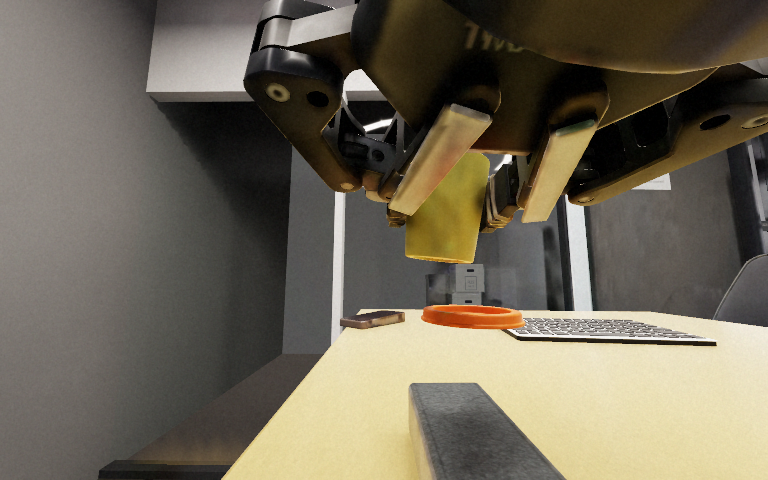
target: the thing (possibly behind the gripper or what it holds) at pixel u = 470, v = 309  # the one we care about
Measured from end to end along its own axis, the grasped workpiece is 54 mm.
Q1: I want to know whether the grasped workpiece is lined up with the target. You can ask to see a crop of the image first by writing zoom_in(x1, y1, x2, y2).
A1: zoom_in(300, 100, 550, 350)
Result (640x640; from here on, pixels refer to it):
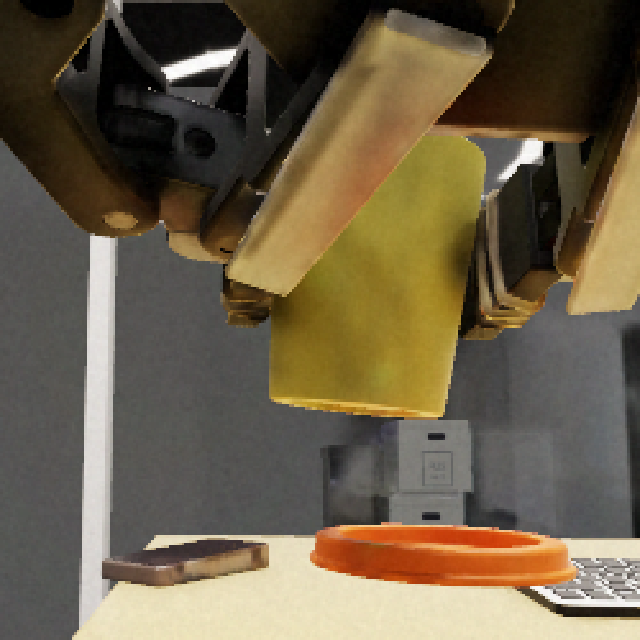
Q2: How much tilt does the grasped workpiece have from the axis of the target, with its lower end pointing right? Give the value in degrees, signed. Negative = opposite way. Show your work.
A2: Lower end at [354, 409]
30 mm back along its center line: [367, 270]
If it were straight, that would be at [352, 269]
The difference has a component of 14.9 px right
At about 4.73 px/mm, that's 14.9 / 4.73 = 3.2 mm
Its top leans asin(3.2 / 30) = 6° that way, so its lower end points left
Answer: -6
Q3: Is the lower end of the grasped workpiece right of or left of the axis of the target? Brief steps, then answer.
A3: Lower end at [354, 409], target at [436, 536]
Gap along the axis ≈ 26.1 mm
Pushed straight in, it lands at [356, 535]
Its miss has a component of 80.5 px left
Scale that way ≈ 4.98 px/mm
Offset = 80.5 / 4.98 = 16.2 mm
Answer: Left
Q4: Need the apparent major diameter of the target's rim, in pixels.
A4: 199 px
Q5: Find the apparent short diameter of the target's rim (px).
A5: 20 px
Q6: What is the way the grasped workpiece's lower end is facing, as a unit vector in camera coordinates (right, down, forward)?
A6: [-0.11, 0.99, -0.11]
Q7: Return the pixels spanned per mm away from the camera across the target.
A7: 0.6
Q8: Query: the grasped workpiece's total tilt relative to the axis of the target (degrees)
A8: 6 deg
